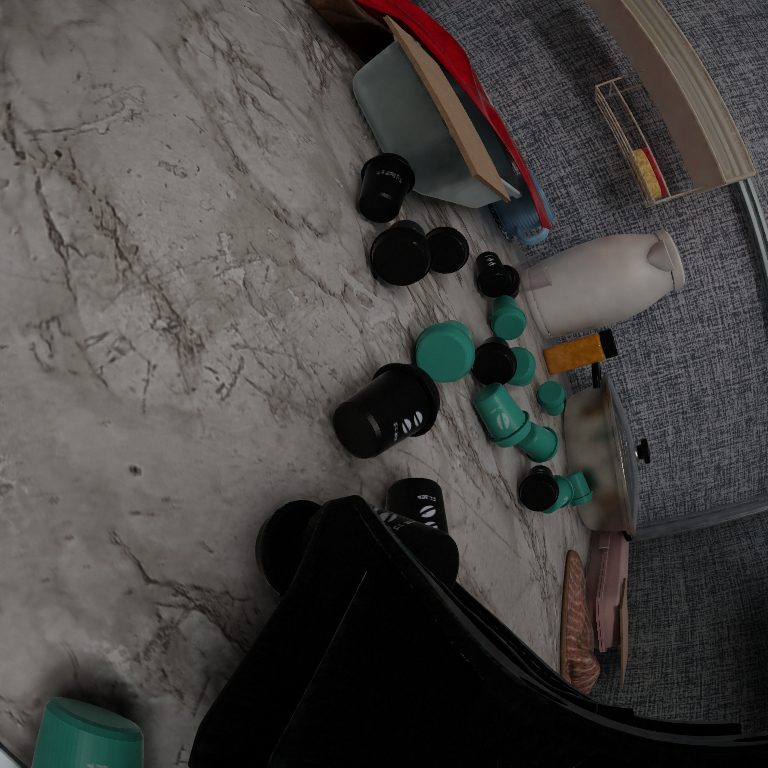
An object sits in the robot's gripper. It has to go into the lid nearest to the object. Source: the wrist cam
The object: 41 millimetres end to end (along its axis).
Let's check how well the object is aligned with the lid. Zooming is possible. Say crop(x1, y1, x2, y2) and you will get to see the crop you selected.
crop(220, 390, 530, 700)
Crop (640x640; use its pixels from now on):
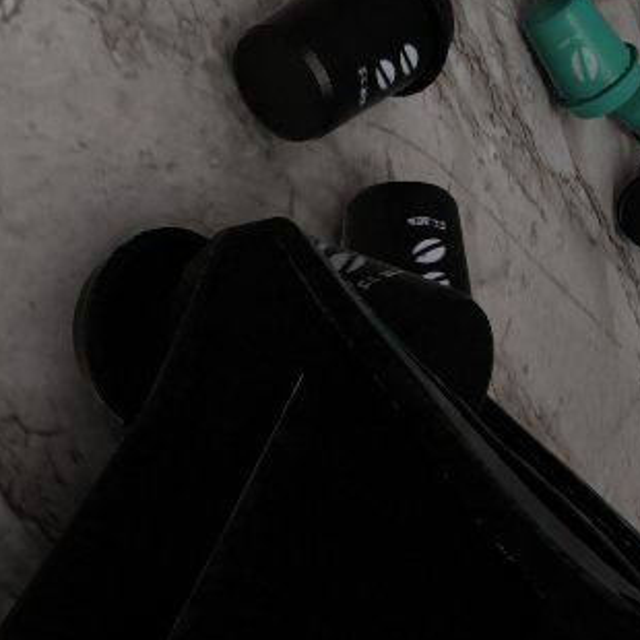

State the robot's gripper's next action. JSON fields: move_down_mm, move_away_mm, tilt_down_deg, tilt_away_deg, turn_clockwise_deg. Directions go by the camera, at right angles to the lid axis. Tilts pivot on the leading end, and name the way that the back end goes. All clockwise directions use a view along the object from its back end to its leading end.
{"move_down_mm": 4.3, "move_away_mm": -4.8, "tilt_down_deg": -14, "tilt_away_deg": 4, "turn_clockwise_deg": 0}
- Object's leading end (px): (241, 312)
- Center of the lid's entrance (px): (179, 334)
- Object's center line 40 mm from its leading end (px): (440, 383)
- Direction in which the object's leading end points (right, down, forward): [-0.72, 0.03, 0.69]
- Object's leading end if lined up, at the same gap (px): (219, 337)
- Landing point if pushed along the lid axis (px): (201, 311)
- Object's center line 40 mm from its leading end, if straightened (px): (458, 308)
